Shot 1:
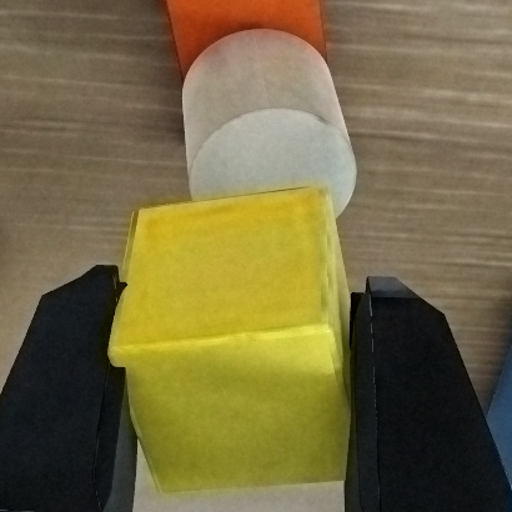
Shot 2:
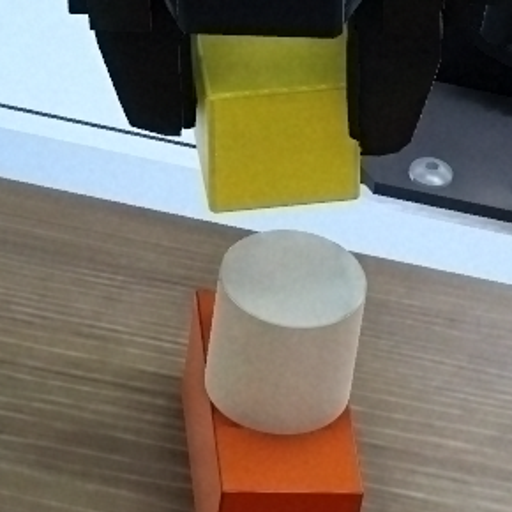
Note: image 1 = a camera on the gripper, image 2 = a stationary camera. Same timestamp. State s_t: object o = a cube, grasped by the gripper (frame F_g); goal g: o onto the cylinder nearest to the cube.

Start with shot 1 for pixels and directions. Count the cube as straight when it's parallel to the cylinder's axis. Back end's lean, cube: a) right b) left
b
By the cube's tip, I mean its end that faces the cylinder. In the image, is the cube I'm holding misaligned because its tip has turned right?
Yes
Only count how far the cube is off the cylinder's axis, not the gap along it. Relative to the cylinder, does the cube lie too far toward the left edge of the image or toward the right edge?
It lies too far toward the left edge.
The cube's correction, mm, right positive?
6.6 mm
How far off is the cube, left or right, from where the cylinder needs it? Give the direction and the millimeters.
6.6 mm left
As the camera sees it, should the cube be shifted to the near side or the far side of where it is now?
the far side
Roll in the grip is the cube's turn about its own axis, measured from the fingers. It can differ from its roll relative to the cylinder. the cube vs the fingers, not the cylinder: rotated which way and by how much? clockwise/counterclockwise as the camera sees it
counterclockwise, 11°
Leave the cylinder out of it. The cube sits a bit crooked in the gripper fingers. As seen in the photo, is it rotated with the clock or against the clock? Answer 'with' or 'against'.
against
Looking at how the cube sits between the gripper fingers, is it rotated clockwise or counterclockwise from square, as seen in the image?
Counterclockwise
